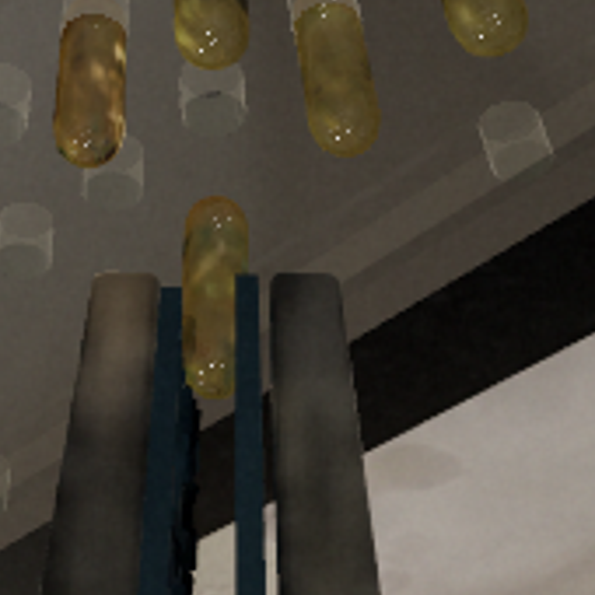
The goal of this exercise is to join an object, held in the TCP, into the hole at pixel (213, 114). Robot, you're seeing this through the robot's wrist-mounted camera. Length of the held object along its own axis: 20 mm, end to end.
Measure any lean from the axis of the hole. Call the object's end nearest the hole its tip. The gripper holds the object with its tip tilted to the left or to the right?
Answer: The tip is tilted to the right.

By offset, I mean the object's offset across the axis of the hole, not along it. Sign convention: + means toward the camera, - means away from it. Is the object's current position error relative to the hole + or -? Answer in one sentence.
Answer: The error is -.
